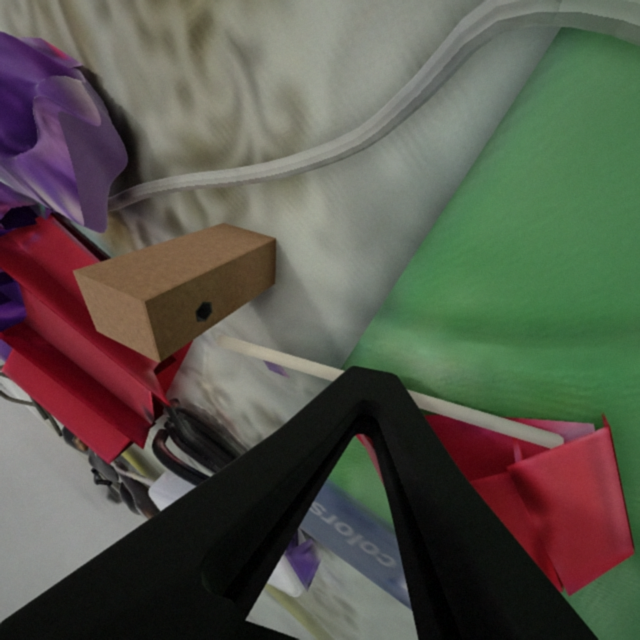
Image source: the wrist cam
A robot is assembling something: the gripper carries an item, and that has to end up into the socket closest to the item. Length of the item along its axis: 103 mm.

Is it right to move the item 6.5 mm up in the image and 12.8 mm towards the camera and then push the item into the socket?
No. Tilt the item's back end 6° down in the image and 2° towards the camera, pivoting on its leading end. Then make that move, and guide it straight in.
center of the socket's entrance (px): (204, 311)
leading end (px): (218, 339)
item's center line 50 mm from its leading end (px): (359, 382)
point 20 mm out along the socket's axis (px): (258, 334)
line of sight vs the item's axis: 58°
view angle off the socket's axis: 52°
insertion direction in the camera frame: [-0.90, -0.33, 0.30]
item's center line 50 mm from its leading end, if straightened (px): (353, 399)
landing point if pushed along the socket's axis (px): (217, 339)
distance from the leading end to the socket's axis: 14.3 mm
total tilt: 6°
